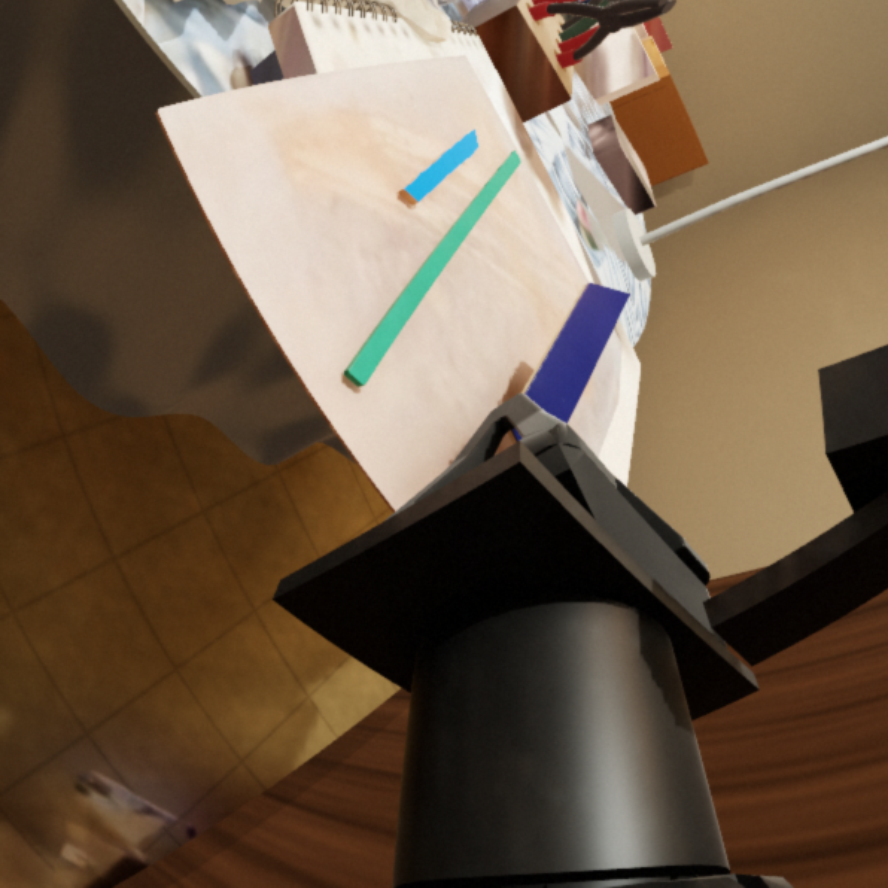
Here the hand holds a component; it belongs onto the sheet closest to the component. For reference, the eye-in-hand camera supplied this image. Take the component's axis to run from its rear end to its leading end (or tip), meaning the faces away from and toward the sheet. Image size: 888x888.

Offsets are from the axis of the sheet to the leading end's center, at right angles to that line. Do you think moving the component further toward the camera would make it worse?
Yes
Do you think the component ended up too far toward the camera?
Yes
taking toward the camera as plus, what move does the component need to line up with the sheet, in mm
-26.8 mm
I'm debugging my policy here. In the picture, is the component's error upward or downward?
Downward
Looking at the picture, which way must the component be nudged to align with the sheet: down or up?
Up
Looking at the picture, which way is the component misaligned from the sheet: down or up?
Down
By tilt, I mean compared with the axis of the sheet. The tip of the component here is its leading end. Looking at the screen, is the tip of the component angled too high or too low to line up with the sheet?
Too low
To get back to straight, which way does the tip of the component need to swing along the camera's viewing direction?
Toward the camera
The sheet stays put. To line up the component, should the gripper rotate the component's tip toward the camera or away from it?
Rotate the tip 19° toward the camera.
